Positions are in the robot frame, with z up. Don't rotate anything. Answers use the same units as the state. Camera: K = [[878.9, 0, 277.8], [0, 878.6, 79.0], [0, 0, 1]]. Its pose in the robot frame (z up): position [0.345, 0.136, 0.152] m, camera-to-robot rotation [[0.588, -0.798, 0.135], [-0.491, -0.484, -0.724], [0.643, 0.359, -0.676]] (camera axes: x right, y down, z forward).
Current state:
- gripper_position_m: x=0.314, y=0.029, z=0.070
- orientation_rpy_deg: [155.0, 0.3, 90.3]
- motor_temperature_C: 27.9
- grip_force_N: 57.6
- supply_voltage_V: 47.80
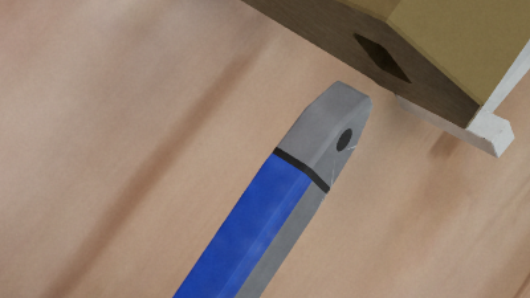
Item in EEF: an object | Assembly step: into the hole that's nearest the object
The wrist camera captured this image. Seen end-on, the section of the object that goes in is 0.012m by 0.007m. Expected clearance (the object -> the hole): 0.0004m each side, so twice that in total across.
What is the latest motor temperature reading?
27.9 C
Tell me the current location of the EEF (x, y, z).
x=0.314, y=0.029, z=0.070
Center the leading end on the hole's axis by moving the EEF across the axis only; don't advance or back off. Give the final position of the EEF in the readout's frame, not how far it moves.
x=0.314, y=0.027, z=0.069
